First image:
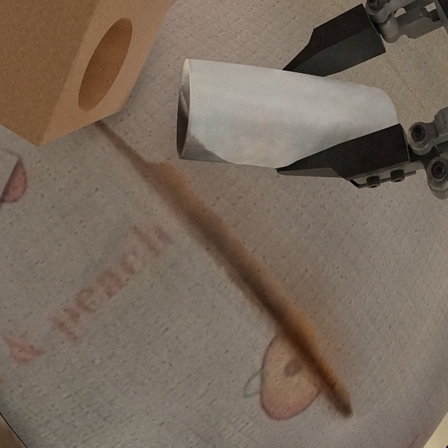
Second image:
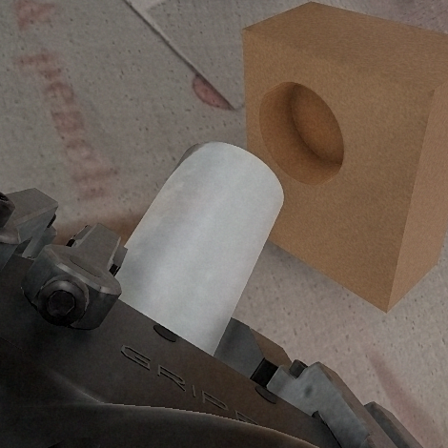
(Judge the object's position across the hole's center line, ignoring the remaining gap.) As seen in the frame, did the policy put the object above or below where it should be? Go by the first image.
Below
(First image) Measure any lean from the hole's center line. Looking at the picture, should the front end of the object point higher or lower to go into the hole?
higher
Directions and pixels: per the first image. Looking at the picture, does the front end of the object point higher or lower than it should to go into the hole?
lower
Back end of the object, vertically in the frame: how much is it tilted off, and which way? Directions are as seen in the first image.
23.2°, up
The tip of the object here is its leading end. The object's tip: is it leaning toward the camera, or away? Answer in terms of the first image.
toward
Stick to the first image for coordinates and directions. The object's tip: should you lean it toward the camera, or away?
away
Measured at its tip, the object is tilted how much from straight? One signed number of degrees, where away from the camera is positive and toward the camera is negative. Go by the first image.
-9.7°
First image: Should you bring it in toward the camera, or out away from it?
In toward the camera
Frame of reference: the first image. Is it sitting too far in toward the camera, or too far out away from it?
Too far out away from it
